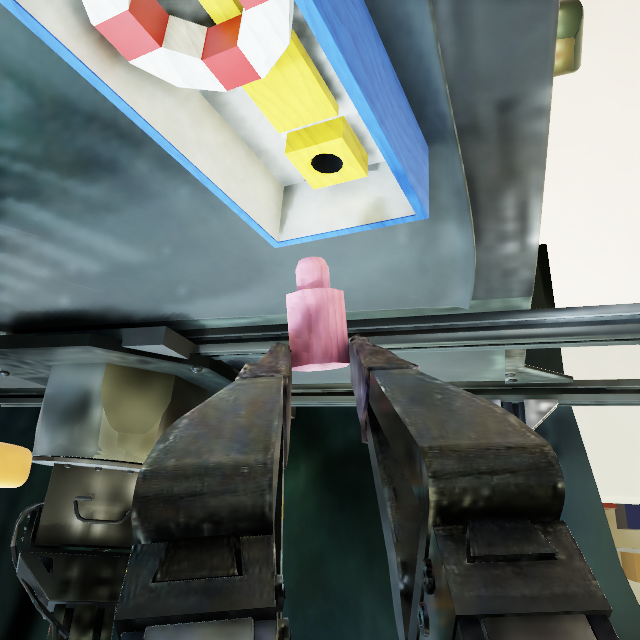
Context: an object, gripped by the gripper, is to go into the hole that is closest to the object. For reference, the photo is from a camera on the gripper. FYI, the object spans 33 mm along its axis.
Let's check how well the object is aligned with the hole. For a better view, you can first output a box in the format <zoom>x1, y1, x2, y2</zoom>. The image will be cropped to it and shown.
<zoom>130, 20, 500, 390</zoom>
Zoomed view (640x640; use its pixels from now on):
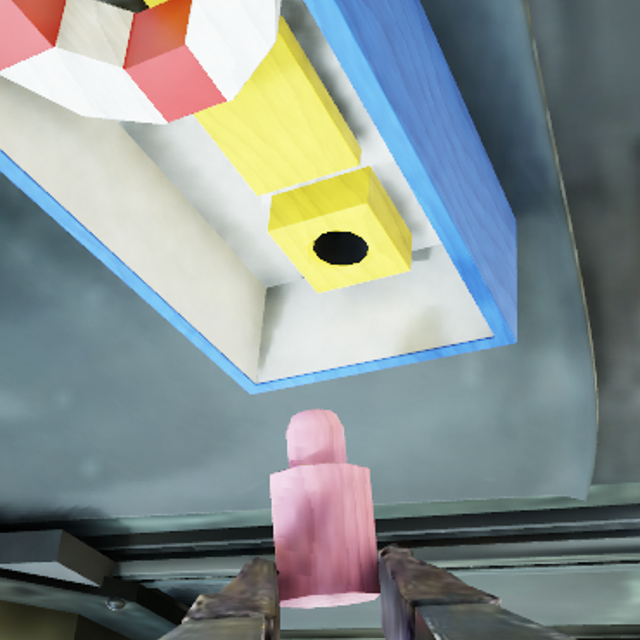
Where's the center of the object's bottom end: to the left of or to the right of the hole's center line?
Left
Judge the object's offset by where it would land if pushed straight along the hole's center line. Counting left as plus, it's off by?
2.6 mm
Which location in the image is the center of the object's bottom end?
[313, 416]
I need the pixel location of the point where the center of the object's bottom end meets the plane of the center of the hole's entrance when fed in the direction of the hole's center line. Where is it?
[329, 225]
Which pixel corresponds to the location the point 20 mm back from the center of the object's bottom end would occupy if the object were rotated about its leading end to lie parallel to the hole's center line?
[305, 521]
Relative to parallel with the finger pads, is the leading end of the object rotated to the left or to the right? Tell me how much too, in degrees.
3° left
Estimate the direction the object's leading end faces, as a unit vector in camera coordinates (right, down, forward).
[-0.08, -0.98, 0.21]
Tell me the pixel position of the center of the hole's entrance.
[340, 252]
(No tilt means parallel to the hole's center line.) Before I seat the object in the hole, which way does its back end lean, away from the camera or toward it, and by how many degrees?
Away from the camera, by 9 degrees.
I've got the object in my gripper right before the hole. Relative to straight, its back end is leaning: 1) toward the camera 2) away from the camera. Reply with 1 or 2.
2
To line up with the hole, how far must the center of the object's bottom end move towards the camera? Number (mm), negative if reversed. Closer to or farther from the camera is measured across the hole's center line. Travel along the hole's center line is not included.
-7.9
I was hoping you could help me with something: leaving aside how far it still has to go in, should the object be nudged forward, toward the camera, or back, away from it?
back
